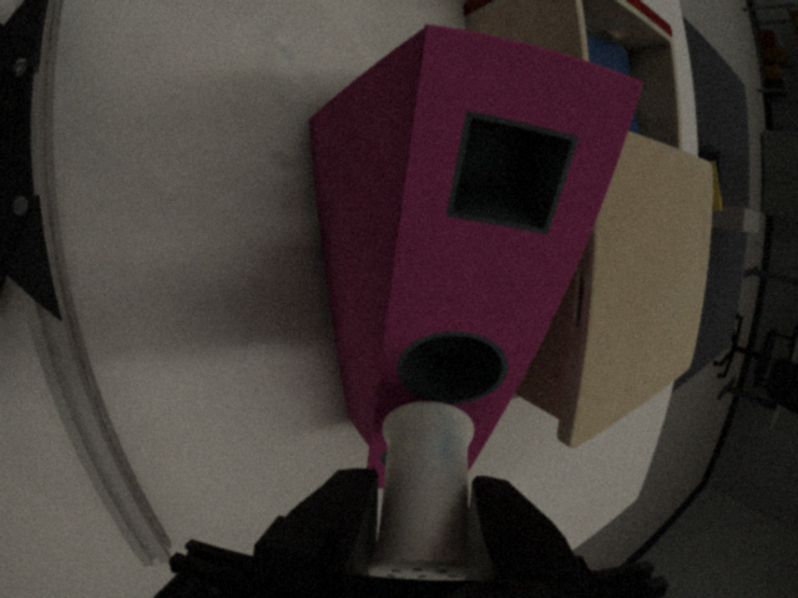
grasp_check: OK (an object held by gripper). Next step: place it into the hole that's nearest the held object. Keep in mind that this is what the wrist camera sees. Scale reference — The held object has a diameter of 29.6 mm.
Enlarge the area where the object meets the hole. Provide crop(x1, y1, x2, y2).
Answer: crop(220, 250, 560, 590)
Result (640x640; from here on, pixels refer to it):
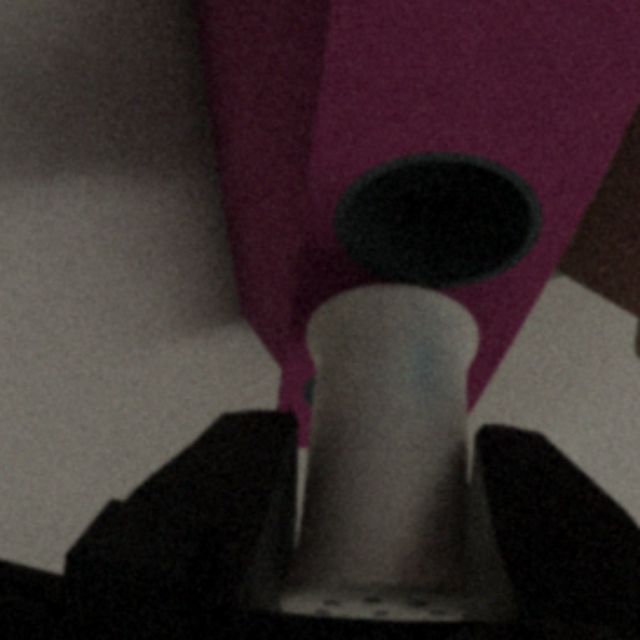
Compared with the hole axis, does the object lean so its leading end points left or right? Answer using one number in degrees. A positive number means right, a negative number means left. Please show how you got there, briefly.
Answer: Leading end at (392, 335)
30 mm back along its center line: (386, 493)
If it were straight, that would be at (384, 497)
The difference has a component of 2.5 px right
At about 6.69 px/mm, that's 2.5 / 6.69 = 0.4 mm
Its tail end leans asin(0.4 / 30) = 1° that way, so its leading end points left
So: -1
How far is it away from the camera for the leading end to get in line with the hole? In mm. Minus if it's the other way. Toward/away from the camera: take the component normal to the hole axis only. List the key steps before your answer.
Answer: Leading end at (392, 335), hole at (438, 227)
Gap along the axis ≈ 9.3 mm
Pushed straight in, it lands at (394, 291)
Its miss has a component of 64.6 px away from the camera
Scale that way ≈ 3.54 px/mm
Offset = 64.6 / 3.54 = 18.2 mm
So: -18.2
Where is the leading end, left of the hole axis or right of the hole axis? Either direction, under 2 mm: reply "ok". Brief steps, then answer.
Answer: Leading end at (392, 335), hole at (438, 227)
Gap along the axis ≈ 9.3 mm
Pushed straight in, it lands at (394, 291)
Its miss has a component of 42.5 px left
Scale that way ≈ 5.83 px/mm
Offset = 42.5 / 5.83 = 7.3 mm
So: left
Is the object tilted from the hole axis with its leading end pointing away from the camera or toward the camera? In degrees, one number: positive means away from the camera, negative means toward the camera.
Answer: 3
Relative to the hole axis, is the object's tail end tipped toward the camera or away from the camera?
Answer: toward
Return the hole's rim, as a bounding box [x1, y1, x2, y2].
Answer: [345, 161, 531, 282]
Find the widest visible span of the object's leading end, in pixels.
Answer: 171
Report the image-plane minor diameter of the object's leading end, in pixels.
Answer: 98
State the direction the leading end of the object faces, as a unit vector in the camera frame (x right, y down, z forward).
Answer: [0.08, -0.58, 0.81]
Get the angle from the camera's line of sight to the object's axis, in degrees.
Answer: 55
